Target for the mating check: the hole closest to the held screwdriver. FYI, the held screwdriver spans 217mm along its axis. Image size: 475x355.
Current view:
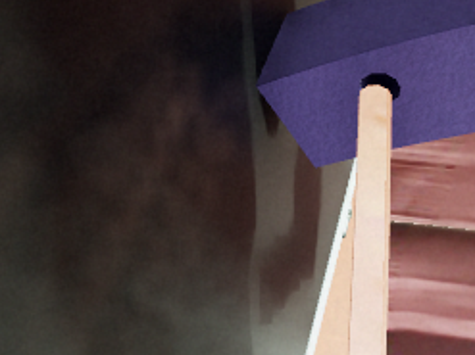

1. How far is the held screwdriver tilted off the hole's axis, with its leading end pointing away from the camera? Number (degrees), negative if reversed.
-7

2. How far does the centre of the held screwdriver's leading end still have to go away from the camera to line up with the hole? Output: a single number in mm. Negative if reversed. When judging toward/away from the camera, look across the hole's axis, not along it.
3.5

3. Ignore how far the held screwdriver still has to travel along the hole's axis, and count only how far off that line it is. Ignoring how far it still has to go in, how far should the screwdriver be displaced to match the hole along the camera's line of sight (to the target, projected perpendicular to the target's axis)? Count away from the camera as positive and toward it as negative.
+3.5 mm

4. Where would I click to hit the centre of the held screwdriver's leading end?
(375, 95)

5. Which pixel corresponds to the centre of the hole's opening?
(379, 88)

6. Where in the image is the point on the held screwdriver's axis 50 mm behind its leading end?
(376, 327)

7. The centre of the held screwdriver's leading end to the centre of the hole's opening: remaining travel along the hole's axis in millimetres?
7.0 mm

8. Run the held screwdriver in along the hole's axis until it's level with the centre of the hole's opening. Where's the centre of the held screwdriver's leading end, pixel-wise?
(380, 74)

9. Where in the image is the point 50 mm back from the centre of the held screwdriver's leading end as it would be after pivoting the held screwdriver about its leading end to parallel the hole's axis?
(325, 300)
